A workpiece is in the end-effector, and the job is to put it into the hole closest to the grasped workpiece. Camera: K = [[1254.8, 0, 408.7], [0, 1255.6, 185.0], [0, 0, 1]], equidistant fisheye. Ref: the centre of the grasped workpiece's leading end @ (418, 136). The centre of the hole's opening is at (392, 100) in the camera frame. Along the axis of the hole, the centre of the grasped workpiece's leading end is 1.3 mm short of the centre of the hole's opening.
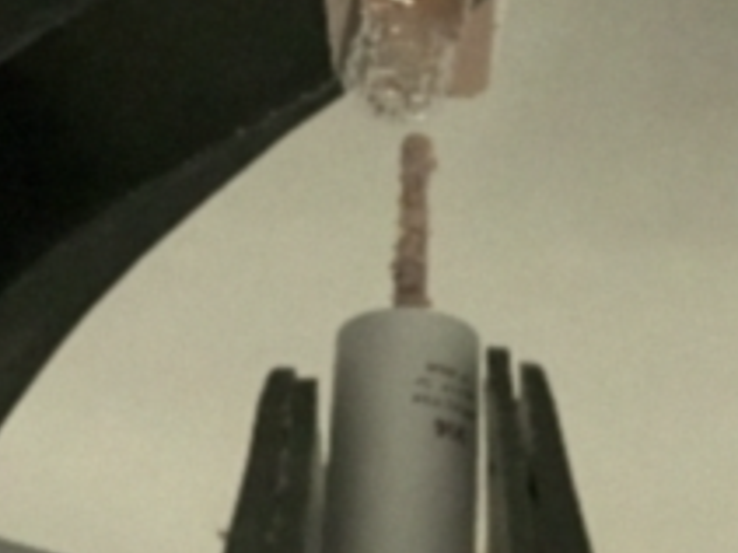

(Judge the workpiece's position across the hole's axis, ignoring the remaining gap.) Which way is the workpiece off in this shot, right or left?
It's off to the right.
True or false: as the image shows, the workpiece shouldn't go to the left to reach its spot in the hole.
False
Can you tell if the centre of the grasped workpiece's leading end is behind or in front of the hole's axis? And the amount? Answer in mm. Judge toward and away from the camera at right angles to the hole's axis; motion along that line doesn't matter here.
3.9 mm behind
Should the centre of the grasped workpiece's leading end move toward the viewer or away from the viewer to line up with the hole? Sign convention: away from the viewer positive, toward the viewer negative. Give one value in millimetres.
-3.9
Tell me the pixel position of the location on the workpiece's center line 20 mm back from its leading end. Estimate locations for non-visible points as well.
(411, 294)
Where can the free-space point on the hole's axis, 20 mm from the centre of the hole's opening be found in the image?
(362, 257)
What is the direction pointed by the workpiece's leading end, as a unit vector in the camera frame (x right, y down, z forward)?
[0.04, -0.84, 0.55]
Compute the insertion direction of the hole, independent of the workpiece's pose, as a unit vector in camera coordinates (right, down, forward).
[0.14, -0.82, 0.55]
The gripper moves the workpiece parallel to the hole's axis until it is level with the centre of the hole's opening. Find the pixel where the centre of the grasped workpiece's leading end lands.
(419, 127)
